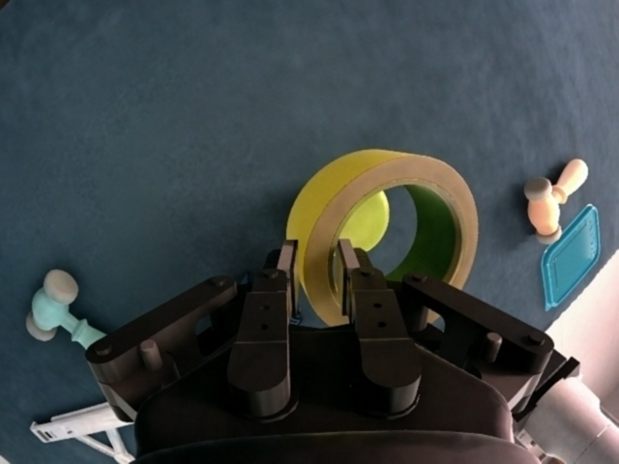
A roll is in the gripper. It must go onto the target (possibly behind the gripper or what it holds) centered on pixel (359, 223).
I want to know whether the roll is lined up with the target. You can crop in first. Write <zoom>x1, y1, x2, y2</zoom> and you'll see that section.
<zoom>220, 90, 490, 360</zoom>
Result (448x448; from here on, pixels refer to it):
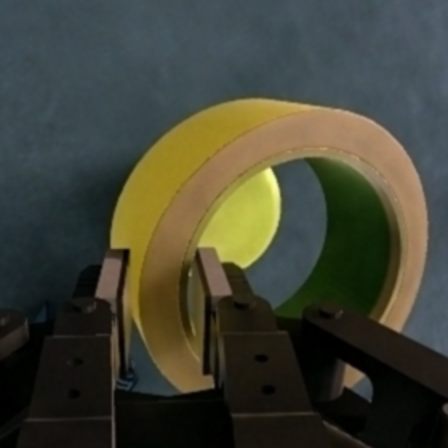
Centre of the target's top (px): [231, 222]
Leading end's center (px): [244, 232]
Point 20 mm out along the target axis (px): [249, 236]
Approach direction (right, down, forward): [-0.18, -0.27, 0.95]
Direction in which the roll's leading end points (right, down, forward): [-0.22, -0.29, 0.93]
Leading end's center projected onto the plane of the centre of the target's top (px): [240, 230]

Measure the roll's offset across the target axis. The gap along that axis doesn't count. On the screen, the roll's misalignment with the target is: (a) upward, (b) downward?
(b) downward

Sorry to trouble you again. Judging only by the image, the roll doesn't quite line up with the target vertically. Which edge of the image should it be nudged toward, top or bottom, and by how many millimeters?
Top, 3 mm

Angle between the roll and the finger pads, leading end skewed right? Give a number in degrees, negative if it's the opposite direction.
-13.1

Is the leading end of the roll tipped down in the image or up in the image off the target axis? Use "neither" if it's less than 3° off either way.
neither
